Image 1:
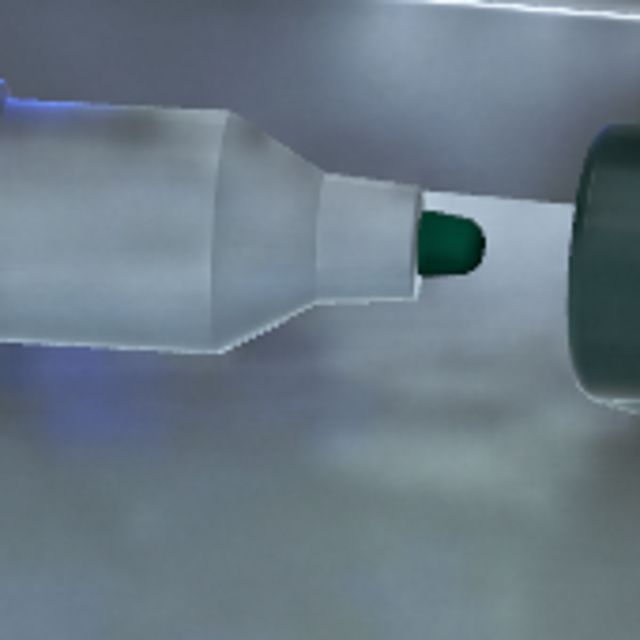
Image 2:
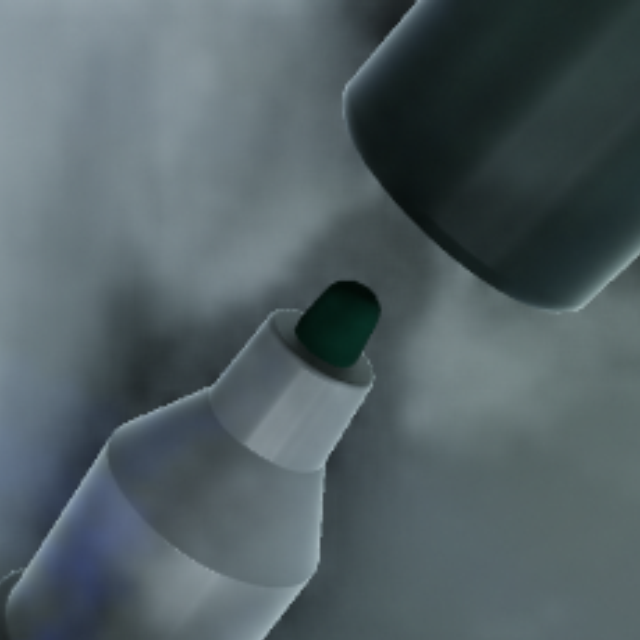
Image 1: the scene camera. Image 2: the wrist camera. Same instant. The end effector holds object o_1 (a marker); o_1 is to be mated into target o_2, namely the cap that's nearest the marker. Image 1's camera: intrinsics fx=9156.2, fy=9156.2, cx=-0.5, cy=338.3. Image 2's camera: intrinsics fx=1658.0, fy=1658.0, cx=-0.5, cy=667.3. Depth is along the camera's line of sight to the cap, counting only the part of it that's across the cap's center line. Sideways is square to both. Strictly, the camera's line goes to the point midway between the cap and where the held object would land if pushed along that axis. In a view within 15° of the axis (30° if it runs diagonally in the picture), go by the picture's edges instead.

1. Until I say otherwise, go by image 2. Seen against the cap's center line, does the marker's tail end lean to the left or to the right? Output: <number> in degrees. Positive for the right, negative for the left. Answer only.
8
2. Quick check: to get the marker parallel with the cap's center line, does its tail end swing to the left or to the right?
Left
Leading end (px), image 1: (484,247)
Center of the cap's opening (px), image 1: (595,259)
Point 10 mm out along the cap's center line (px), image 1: (436,247)
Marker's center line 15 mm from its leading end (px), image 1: (241,233)
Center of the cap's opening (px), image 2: (461,198)
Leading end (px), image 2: (364,288)
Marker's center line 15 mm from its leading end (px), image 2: (223,487)
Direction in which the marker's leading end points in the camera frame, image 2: [0.44, -0.67, -0.60]
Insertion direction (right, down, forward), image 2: [0.54, -0.58, -0.61]
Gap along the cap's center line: 7 mm
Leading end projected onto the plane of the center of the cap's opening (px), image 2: (454,193)
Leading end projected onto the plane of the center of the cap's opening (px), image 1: (597,255)
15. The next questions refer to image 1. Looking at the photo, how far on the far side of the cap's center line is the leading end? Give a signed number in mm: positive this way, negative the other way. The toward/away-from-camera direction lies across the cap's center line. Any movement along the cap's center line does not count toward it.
0
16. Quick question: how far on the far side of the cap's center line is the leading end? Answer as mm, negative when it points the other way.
0
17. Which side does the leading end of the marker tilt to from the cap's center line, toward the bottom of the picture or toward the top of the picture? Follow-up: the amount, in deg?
1° up
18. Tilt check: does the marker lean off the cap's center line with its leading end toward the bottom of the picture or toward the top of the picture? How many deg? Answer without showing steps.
1° up
